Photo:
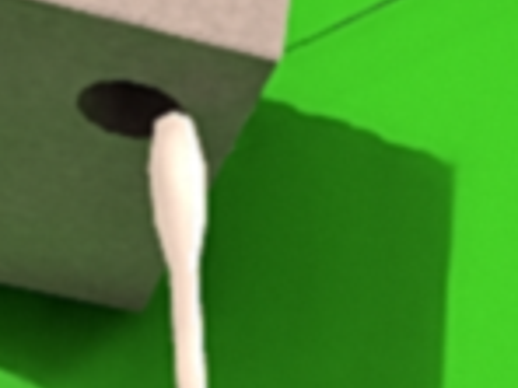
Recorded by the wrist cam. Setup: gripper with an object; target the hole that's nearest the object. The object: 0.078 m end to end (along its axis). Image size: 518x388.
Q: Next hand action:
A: Swing the object's tail end 11° left, pivoting on its leading end. Shift the object 3.8 mm left and 3.7 mm farther from the camera. Then guide it straight in.
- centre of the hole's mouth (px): (131, 110)
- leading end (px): (173, 112)
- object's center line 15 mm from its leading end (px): (183, 263)
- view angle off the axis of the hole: 60°
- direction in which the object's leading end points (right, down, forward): [-0.08, -0.94, 0.32]
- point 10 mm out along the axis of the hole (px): (115, 205)
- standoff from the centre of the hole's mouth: 1.5 mm
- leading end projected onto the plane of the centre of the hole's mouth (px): (175, 97)
